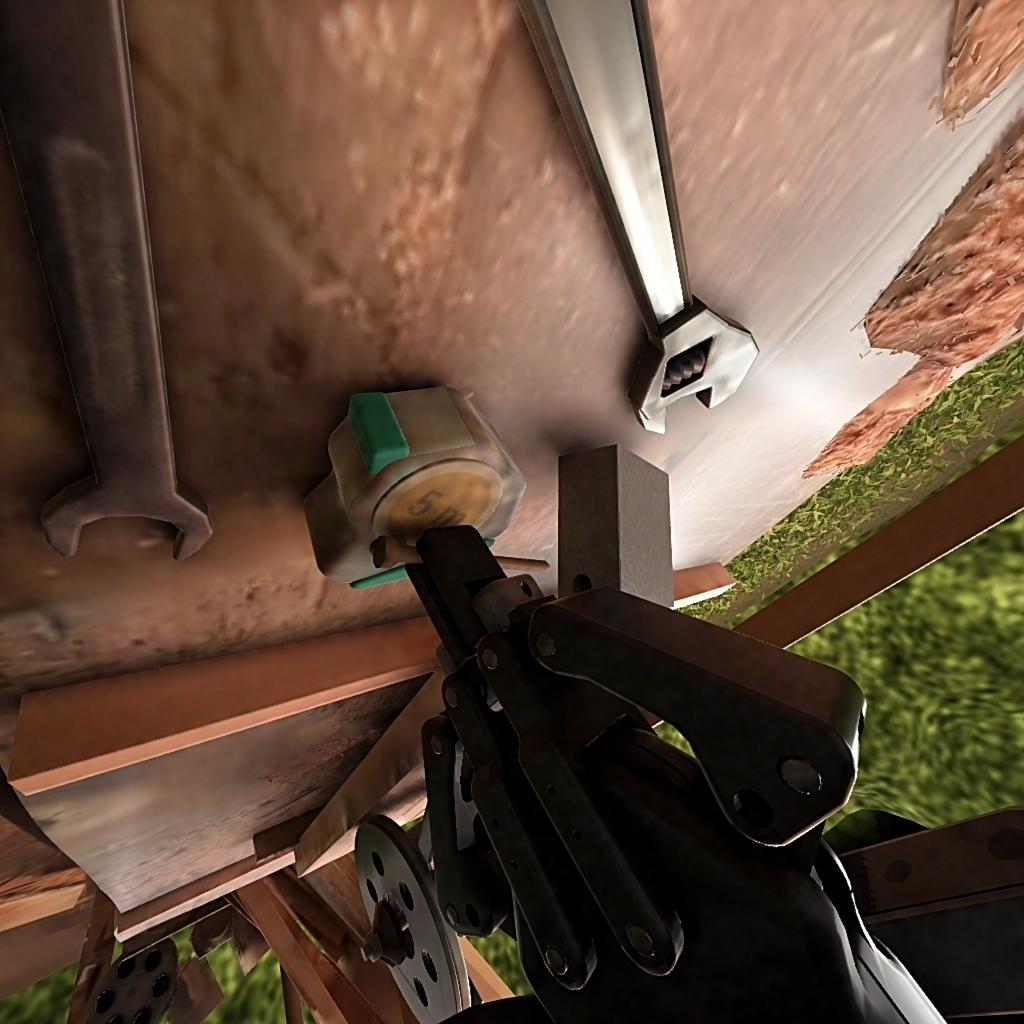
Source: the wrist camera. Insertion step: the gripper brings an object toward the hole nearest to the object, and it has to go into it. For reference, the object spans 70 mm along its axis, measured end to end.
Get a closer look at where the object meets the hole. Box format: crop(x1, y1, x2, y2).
crop(470, 490, 590, 610)
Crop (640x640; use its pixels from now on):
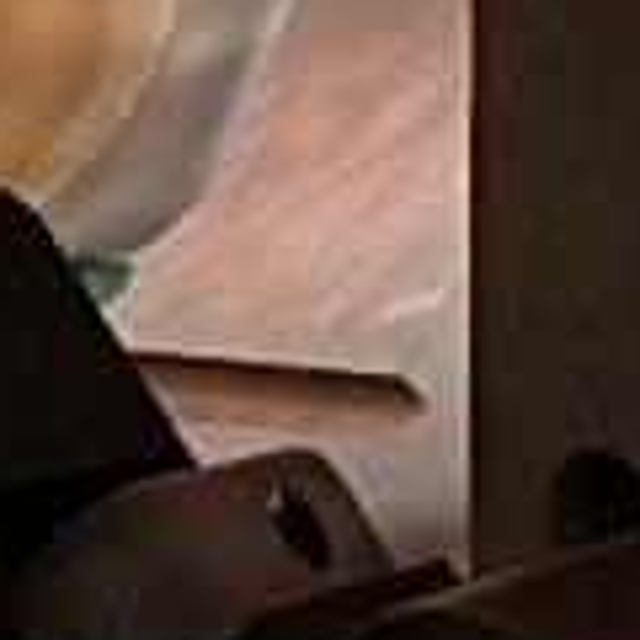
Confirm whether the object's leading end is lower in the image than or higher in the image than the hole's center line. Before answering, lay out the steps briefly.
Leading end at (437, 410), hole at (596, 509)
Gap along the axis ≈ 19.1 mm
Pushed straight in, it lands at (573, 423)
Its miss has a component of 83.7 px up in the image
Scale that way ≈ 12.7 px/mm
Offset = 83.7 / 12.7 = 6.6 mm
=> higher
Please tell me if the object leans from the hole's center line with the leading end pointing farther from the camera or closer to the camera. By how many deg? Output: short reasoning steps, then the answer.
Leading end at (437, 410)
20 mm back along its center line: (228, 391)
If it were straight, that would be at (268, 393)
The difference has a component of 43.4 px farther from the camera
At about 11.43 px/mm, that's 43.4 / 11.43 = 3.8 mm
Its tail end leans asin(3.8 / 20) = 11° that way, so its leading end points closer to the camera
=> closer, 11 degrees
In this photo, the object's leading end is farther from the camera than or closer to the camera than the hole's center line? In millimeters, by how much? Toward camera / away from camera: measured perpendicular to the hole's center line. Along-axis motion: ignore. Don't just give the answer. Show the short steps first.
Leading end at (437, 410), hole at (596, 509)
Gap along the axis ≈ 19.1 mm
Pushed straight in, it lands at (573, 423)
Its miss has a component of 27.8 px farther from the camera
Scale that way ≈ 10.94 px/mm
Offset = 27.8 / 10.94 = 2.5 mm
=> farther, 2.5 mm
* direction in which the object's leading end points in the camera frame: [0.77, 0.14, 0.62]
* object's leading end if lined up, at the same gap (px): (460, 502)
